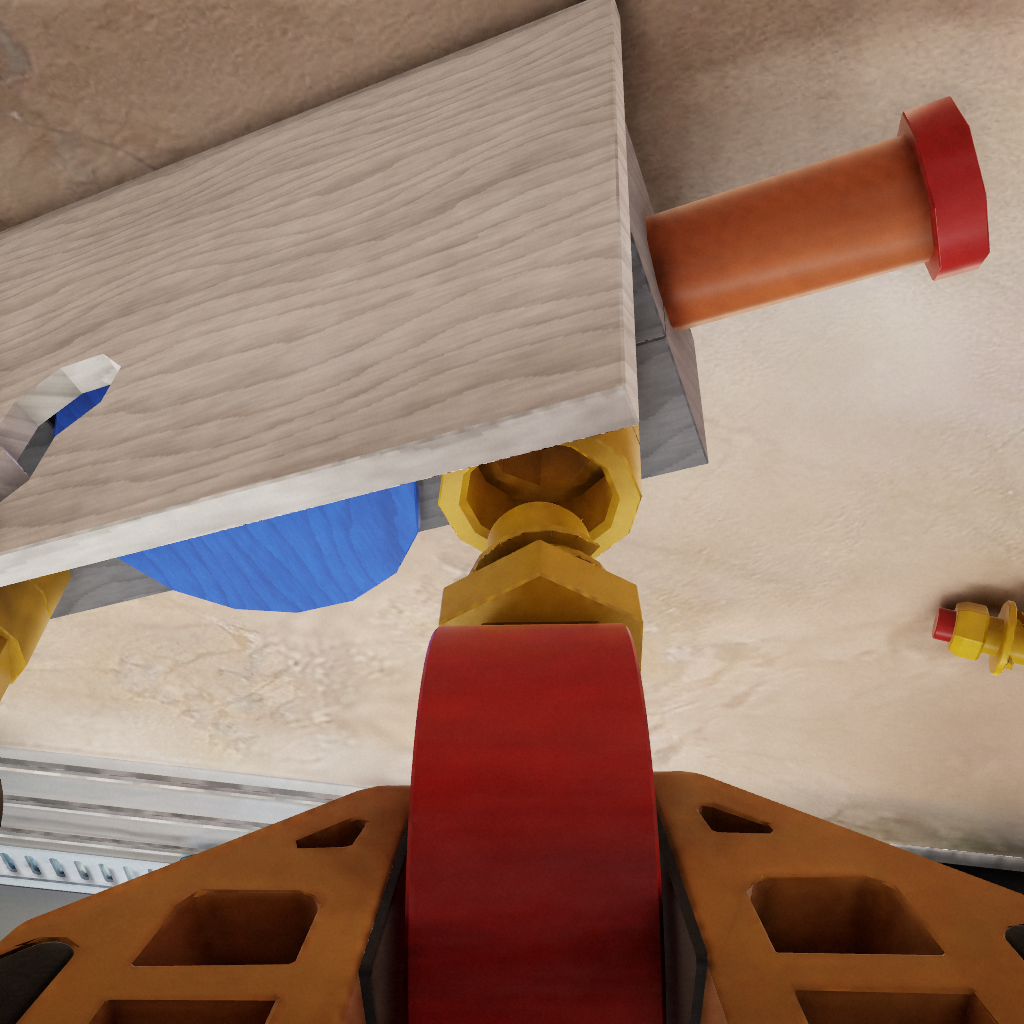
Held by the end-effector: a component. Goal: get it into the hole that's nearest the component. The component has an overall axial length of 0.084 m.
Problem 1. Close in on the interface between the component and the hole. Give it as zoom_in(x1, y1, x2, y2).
zoom_in(250, 390, 880, 1020)
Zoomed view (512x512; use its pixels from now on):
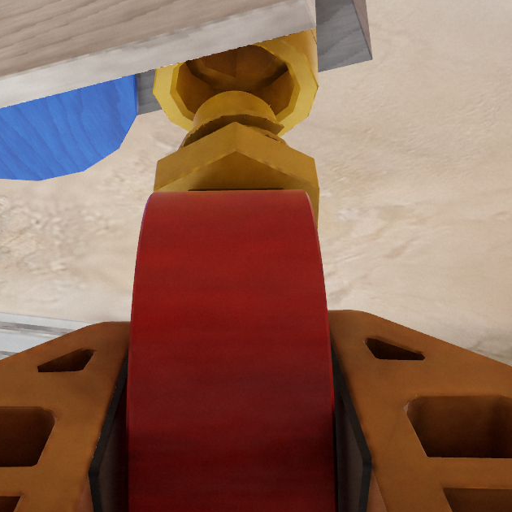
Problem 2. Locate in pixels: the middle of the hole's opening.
(234, 90)
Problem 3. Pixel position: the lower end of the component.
(234, 122)
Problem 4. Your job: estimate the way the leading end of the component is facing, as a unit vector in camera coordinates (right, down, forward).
[0.01, -0.51, 0.86]
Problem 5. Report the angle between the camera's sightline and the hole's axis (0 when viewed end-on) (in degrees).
44°
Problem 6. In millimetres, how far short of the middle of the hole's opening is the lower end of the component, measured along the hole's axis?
4 mm
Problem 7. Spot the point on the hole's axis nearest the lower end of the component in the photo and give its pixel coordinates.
(233, 107)
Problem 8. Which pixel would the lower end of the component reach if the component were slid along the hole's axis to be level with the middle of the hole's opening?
(235, 105)
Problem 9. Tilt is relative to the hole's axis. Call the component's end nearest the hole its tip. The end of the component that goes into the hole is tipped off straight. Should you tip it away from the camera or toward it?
toward
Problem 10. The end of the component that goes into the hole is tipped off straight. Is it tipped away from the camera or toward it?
away
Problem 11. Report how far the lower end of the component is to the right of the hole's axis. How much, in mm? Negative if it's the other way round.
0
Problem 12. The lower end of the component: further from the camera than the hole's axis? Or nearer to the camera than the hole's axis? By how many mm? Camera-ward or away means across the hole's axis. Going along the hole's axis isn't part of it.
Further, 4 mm
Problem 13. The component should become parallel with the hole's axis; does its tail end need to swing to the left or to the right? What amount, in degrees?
Left, 2°
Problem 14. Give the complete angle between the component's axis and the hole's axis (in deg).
15°
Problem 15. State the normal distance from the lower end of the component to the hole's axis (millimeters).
4 mm
